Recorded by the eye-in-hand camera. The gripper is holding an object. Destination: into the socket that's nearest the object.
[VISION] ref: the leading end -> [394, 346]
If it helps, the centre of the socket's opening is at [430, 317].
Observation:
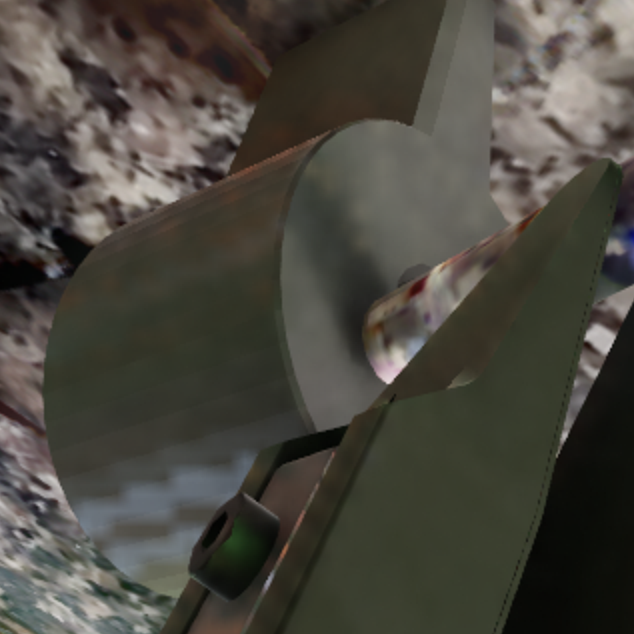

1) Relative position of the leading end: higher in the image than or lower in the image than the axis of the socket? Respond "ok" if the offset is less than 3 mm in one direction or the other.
ok
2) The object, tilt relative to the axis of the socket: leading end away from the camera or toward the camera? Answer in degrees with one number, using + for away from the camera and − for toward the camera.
6
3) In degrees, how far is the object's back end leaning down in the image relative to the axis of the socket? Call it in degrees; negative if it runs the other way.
-7
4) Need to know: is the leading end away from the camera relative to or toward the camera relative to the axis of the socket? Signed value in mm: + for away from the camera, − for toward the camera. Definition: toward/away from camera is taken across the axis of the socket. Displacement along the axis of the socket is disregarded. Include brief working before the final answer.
Leading end at [394, 346], socket at [430, 317]
Gap along the axis ≈ 1.6 mm
Pushed straight in, it lands at [382, 350]
Its miss has a component of 55.1 px toward the camera
Scale that way ≈ 5.72 px/mm
Offset = 55.1 / 5.72 = 9.6 mm
=> -9.6
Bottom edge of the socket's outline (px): [446, 373]
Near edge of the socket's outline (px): [398, 327]
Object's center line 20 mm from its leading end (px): [531, 274]
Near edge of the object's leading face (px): [361, 358]
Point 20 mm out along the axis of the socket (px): [579, 269]
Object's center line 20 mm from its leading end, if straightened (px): [552, 296]
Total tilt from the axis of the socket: 9 degrees
